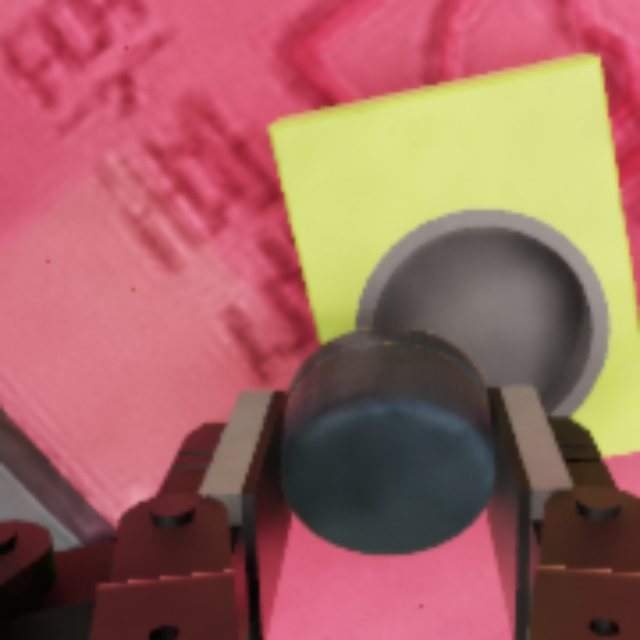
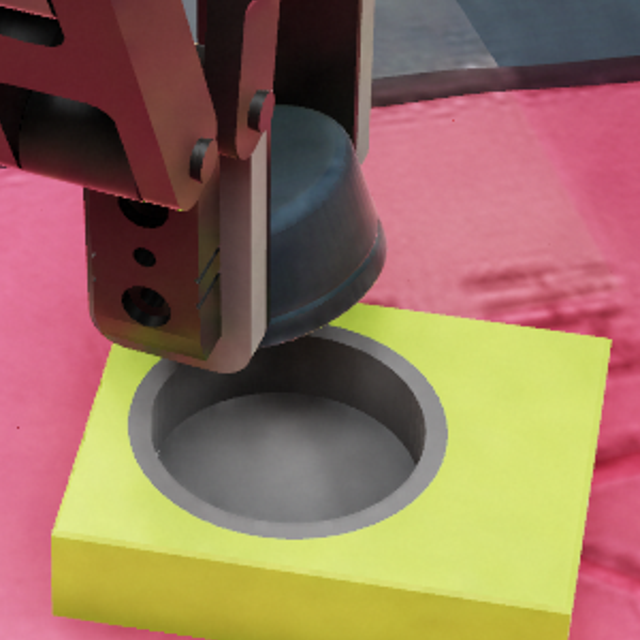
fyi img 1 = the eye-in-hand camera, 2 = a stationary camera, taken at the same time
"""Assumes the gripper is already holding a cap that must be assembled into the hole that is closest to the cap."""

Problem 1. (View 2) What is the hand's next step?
Tilt the cap's rear end 18 degrees right and 5 degrees towards the camera, pivoting on its leading end. Shift the cap 3.1 mm right and 17.2 mm towards the camera. Then push it straight in.
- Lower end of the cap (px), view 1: (387, 407)
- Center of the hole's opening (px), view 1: (482, 334)
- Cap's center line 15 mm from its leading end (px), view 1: (387, 474)
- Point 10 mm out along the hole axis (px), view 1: (486, 353)
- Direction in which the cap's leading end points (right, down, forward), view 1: [-0.01, -0.57, 0.82]
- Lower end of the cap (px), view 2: (271, 277)
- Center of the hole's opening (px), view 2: (287, 425)
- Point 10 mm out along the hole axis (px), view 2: (290, 368)
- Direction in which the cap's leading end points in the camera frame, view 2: [0.28, 0.79, 0.55]
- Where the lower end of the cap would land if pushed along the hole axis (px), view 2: (268, 336)
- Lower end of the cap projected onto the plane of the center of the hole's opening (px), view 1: (388, 384)
